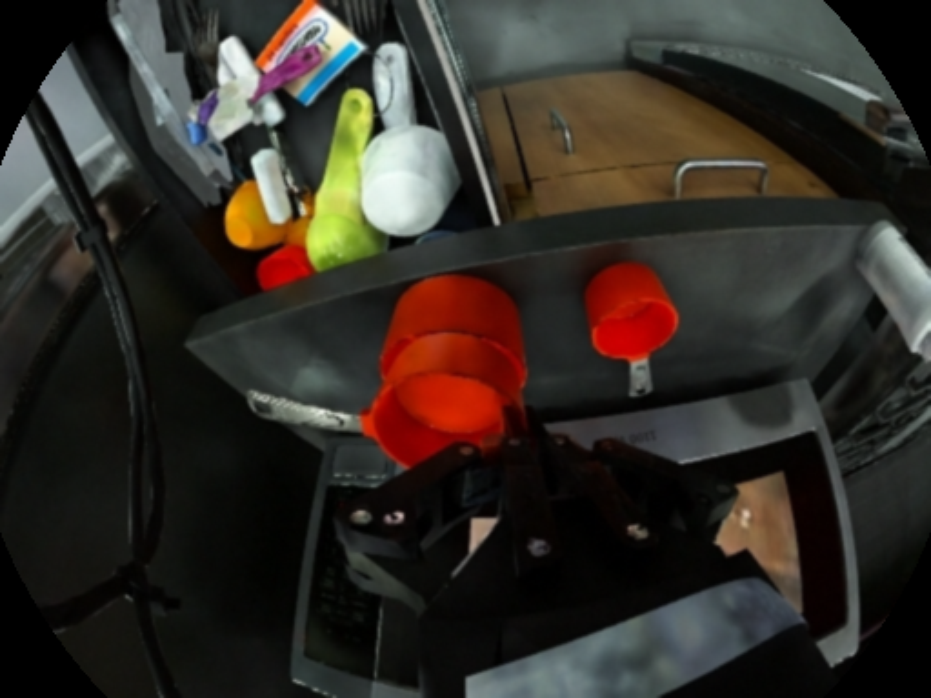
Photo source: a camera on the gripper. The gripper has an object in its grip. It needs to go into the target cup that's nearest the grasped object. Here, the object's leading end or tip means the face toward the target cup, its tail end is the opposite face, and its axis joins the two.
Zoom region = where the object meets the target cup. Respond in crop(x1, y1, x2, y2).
crop(280, 210, 570, 500)
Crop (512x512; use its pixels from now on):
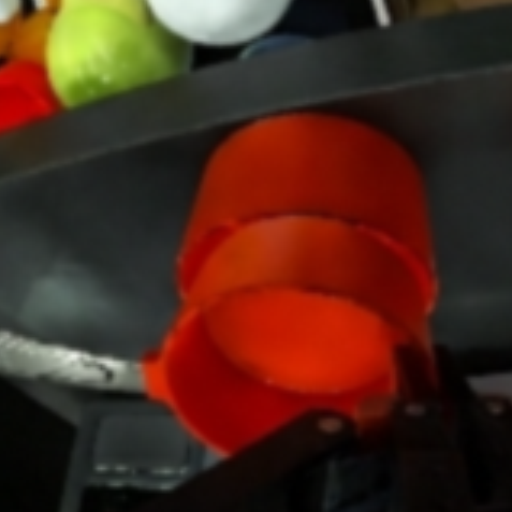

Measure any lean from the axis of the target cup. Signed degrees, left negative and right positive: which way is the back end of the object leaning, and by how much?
-3°

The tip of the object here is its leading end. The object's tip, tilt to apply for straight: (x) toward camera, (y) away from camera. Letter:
x

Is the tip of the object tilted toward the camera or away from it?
away

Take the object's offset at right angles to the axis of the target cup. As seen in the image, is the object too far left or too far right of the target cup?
Too far right

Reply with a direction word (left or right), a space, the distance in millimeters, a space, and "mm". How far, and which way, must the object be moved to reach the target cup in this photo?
left 2 mm

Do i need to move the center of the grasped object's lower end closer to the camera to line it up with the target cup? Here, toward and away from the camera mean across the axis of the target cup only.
No

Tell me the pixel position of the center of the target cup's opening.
(305, 296)

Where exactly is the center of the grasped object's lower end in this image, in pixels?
(308, 313)

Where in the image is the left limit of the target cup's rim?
(182, 286)

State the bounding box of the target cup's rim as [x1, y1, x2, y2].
[182, 217, 429, 352]

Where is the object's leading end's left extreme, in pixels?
(196, 300)

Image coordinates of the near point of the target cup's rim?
(310, 216)

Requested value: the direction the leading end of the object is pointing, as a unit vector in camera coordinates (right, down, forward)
[0.08, -0.55, 0.83]

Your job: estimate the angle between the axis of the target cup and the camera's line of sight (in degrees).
58 degrees

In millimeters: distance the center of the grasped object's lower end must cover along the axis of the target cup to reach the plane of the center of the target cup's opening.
16 mm

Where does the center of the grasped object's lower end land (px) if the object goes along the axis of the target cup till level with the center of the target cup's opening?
(311, 271)

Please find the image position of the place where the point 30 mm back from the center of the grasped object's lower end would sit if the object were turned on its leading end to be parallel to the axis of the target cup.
(302, 405)
